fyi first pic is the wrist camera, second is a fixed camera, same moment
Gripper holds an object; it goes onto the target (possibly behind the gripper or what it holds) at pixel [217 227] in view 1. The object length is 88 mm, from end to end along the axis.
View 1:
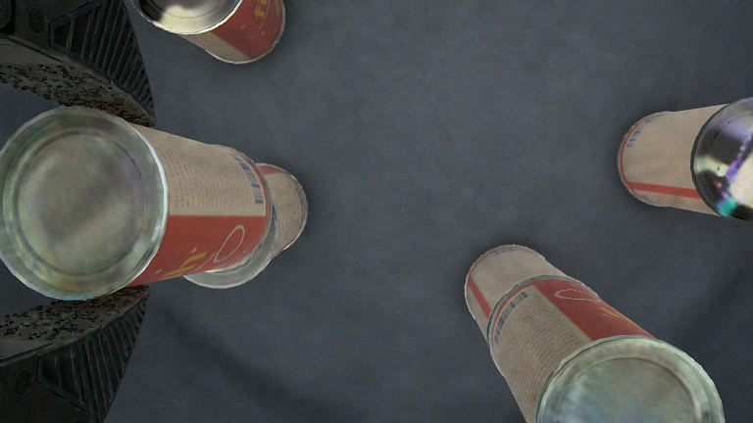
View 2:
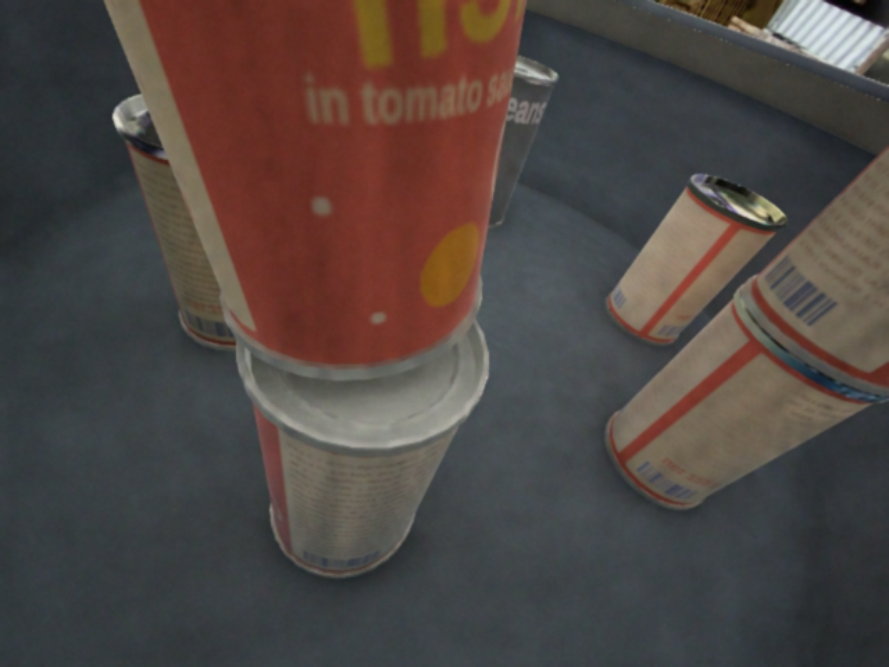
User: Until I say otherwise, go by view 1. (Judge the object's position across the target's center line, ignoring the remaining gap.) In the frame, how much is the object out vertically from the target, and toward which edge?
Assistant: 8.2 mm, toward the top edge

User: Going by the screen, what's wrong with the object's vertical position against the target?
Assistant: It's high

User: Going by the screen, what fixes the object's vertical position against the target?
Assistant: Bring it lower

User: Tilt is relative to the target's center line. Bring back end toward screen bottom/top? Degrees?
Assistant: Toward screen bottom, 8°

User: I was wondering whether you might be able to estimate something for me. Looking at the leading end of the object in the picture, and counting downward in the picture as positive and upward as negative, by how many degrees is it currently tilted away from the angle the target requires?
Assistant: +8°

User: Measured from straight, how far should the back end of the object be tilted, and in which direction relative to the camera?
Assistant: 5°, toward the camera

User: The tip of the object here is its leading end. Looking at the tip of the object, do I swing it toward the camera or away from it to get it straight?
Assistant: Away

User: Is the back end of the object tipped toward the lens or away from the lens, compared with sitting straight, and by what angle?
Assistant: Away from the lens, 5°
